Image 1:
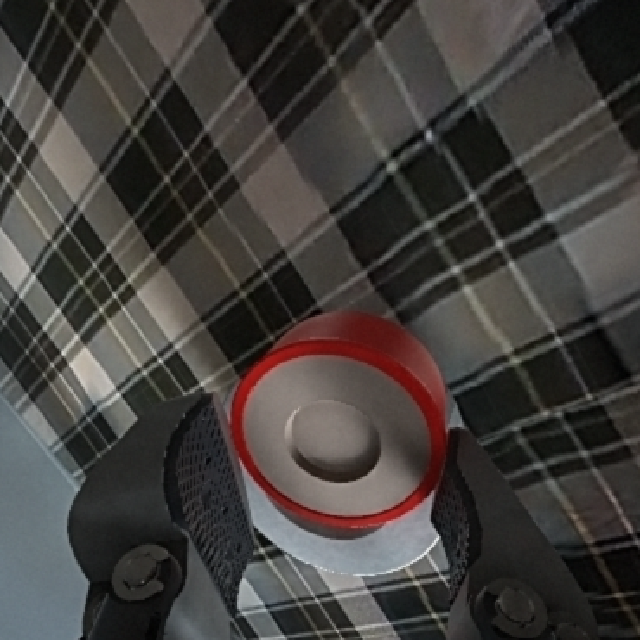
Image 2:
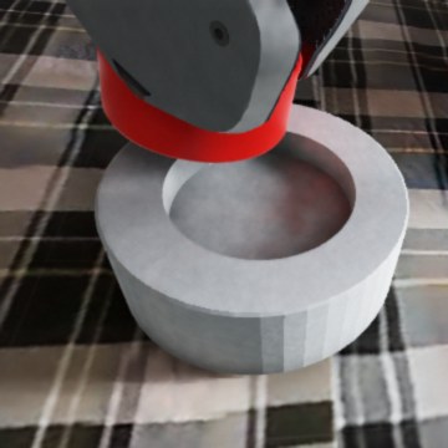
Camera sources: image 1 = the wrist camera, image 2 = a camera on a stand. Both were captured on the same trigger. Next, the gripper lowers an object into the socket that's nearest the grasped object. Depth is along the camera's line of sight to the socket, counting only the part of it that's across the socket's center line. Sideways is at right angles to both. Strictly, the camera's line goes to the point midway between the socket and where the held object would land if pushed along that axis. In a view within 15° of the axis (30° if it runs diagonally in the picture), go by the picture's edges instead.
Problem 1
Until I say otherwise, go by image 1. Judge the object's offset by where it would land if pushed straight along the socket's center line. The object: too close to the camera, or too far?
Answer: Too close
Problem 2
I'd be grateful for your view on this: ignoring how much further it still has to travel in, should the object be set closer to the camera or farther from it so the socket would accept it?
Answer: farther
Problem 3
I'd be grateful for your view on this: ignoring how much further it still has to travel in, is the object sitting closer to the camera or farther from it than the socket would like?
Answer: closer
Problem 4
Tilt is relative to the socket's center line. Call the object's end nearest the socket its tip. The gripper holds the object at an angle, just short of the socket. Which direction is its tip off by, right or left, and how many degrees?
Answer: Left, 10 degrees
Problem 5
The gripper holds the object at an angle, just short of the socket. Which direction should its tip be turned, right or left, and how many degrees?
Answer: Right, 10 degrees
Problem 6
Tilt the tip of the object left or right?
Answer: Right
